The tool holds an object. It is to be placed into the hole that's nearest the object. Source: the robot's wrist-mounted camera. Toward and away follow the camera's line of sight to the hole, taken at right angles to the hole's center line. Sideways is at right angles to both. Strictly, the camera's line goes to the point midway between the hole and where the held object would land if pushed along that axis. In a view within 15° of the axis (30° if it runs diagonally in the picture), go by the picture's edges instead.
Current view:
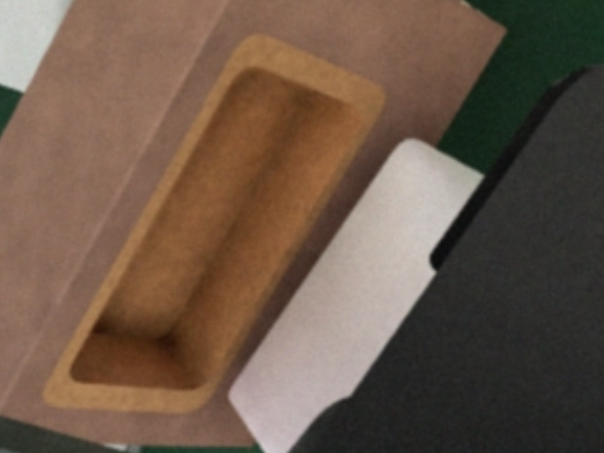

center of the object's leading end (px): (364, 288)
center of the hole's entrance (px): (221, 241)
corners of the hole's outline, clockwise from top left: (243, 60), (369, 112), (203, 391), (61, 381)
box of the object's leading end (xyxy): [220, 132, 498, 422]
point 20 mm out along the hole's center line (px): (291, 318)
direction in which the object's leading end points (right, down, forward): [-0.57, -0.51, 0.65]
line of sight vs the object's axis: 48.4 degrees
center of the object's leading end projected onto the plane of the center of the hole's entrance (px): (347, 271)
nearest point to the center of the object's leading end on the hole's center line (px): (238, 260)
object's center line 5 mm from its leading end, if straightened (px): (381, 304)
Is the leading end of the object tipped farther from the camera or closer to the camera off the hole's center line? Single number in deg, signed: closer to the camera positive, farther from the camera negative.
-4.6
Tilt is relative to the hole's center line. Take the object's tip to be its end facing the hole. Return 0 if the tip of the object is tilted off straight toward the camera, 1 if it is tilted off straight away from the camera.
1
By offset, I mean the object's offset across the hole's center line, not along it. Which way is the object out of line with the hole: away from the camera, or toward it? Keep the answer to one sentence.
It is out of line away from the camera.
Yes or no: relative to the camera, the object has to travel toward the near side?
Yes
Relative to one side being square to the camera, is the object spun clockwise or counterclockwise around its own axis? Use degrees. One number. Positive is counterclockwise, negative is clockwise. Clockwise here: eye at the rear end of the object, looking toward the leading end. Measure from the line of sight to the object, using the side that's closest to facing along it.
19.7
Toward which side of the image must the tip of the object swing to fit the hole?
Left
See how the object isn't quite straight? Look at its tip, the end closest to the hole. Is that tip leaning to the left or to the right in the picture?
Right
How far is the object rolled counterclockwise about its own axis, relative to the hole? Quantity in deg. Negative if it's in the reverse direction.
-3.7
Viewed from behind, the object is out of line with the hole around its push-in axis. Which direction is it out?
Clockwise
